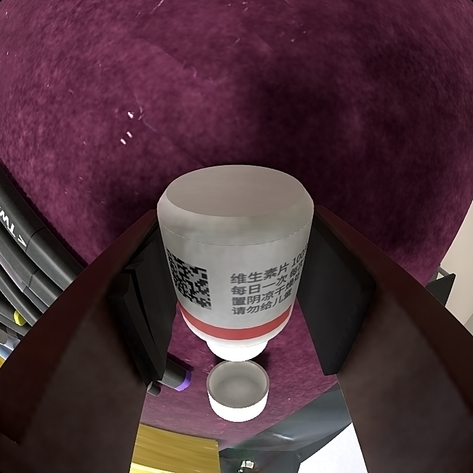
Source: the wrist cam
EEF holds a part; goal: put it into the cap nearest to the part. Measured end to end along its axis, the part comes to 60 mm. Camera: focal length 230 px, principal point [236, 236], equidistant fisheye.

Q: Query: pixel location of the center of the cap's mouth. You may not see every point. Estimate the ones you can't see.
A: [237, 381]
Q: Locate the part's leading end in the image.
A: [237, 333]
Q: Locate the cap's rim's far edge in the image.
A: [237, 360]
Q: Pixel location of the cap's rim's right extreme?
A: [266, 380]
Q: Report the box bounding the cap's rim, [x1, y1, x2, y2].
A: [209, 360, 266, 405]
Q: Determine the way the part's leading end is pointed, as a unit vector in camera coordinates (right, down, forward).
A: [0.01, 0.83, 0.56]
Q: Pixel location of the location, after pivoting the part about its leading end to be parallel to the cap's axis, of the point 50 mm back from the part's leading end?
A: [234, 206]
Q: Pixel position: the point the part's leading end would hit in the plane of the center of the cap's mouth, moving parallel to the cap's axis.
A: [238, 379]
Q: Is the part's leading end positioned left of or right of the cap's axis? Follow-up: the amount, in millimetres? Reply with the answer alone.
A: 0 mm
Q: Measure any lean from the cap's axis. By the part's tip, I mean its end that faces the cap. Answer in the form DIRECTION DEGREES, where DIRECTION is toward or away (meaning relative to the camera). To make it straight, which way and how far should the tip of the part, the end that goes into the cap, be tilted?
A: toward 12.1
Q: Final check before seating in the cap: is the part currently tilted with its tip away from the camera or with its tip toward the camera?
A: It is tilted with its tip 12.1° away from the camera.
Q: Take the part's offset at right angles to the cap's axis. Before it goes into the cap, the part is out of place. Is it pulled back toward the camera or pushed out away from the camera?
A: Pushed out
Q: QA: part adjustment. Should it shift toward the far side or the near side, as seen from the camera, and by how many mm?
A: Near side, 2 mm
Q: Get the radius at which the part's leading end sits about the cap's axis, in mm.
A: 2 mm
